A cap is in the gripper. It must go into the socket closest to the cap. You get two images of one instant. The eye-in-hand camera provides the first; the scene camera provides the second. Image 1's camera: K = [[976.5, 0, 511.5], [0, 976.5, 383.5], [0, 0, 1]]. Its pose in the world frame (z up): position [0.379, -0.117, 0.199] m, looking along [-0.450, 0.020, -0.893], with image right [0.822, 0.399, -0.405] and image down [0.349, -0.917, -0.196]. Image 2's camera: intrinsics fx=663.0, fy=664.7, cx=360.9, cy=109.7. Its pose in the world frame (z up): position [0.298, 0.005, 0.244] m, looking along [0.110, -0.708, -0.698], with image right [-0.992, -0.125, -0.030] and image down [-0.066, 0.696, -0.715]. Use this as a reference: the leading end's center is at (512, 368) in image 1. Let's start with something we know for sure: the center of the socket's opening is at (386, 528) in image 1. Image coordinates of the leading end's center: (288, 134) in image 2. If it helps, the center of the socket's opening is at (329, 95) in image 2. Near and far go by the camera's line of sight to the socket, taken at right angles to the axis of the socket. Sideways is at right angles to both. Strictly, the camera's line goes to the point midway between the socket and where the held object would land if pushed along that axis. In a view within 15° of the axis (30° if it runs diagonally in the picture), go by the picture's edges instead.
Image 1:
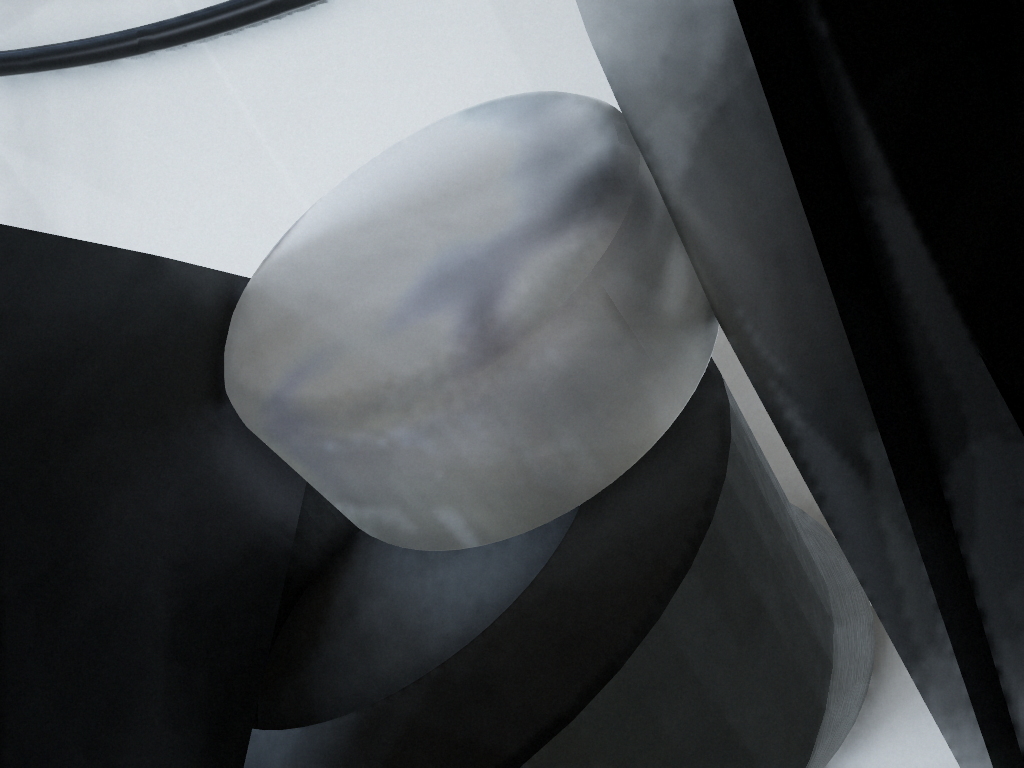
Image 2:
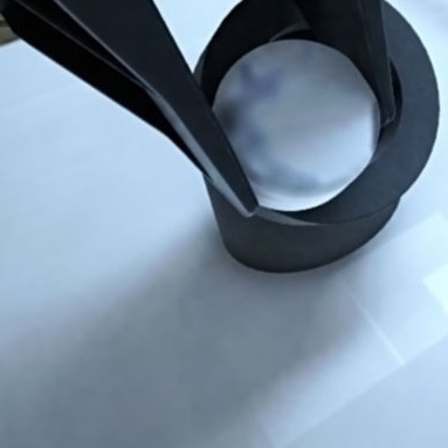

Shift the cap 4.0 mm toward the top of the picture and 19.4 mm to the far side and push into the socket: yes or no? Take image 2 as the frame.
No. Swing the cap's rear end 10° toward the bottom of the picture, pivoting on its leading end. Then make that move, and push it straight in.

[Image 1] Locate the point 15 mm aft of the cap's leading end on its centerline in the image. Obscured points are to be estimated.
(429, 255)

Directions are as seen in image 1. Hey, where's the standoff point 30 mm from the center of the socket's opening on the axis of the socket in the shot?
(197, 298)

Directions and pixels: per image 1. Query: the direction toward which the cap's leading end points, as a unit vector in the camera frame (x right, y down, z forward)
[0.48, 0.64, 0.60]

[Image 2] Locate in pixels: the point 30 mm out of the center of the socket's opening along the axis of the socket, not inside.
(369, 72)

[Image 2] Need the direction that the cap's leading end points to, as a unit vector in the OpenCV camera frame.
[-0.27, 0.32, 0.91]

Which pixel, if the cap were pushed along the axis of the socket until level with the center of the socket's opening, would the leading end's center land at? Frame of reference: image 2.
(279, 138)

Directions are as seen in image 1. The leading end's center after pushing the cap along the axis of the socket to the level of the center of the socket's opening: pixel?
(554, 432)

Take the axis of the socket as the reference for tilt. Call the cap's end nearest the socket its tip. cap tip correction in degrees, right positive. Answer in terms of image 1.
-4

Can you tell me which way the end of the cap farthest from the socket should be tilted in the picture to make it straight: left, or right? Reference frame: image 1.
Right
